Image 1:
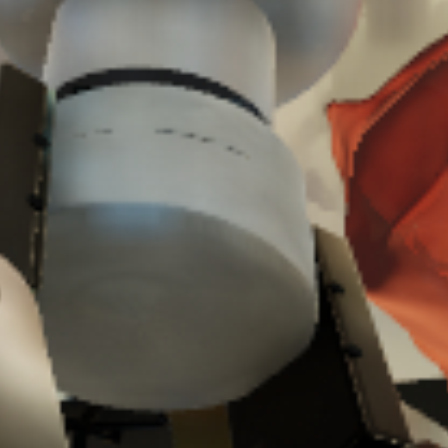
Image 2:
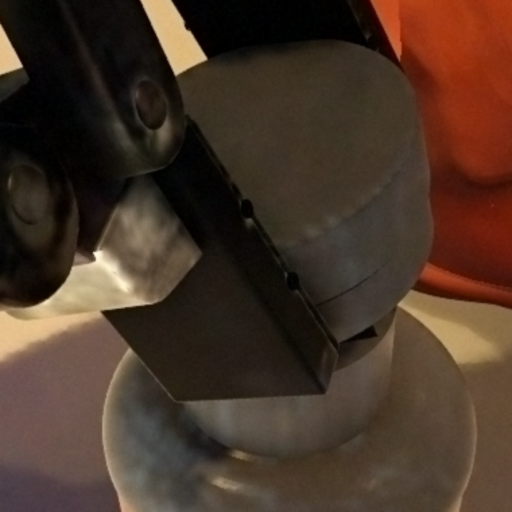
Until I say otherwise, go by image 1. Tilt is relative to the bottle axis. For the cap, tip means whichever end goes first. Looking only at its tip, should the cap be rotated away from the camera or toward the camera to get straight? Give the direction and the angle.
Toward the camera, 12°
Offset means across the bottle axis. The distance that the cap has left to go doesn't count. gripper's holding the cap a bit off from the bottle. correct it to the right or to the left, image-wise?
to the left
